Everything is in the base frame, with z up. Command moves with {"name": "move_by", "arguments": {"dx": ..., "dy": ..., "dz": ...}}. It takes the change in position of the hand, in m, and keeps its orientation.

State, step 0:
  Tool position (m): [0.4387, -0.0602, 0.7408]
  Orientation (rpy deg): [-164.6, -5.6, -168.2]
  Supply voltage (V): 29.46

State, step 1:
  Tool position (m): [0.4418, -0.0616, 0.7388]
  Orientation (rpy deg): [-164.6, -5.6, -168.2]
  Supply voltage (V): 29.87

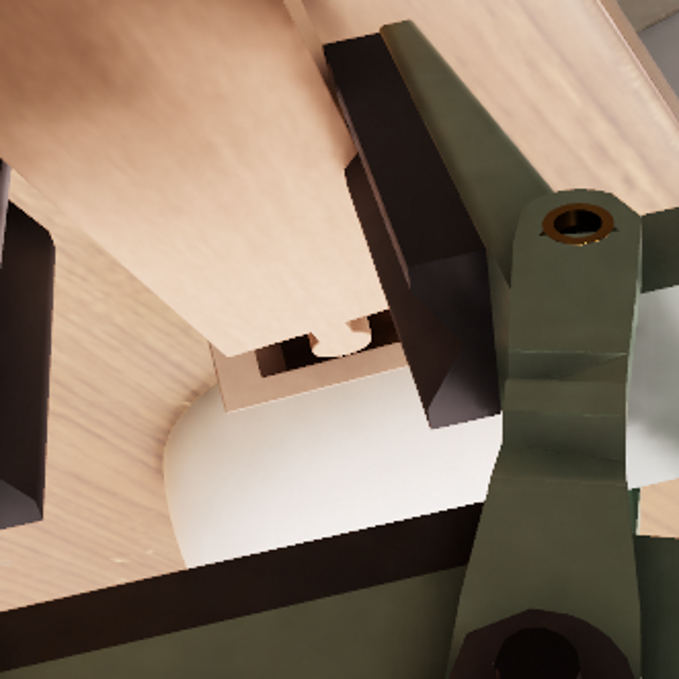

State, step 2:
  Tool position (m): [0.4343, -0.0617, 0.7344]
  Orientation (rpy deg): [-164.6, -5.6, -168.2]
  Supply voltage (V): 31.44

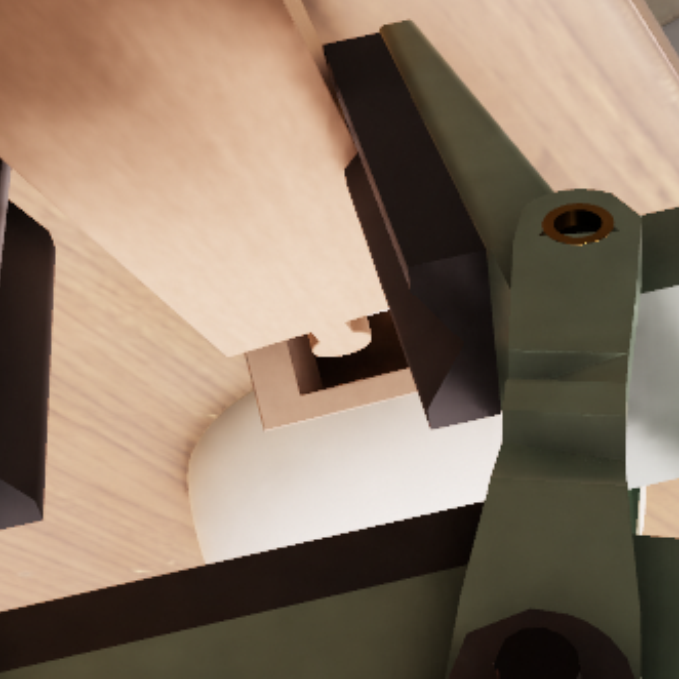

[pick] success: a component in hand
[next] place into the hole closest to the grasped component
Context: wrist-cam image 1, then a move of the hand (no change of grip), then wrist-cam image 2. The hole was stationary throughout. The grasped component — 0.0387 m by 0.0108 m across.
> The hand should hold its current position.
{"name": "move_by", "arguments": {"dx": 0.0000, "dy": 0.0000, "dz": 0.0000}}
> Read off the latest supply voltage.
31.44 V
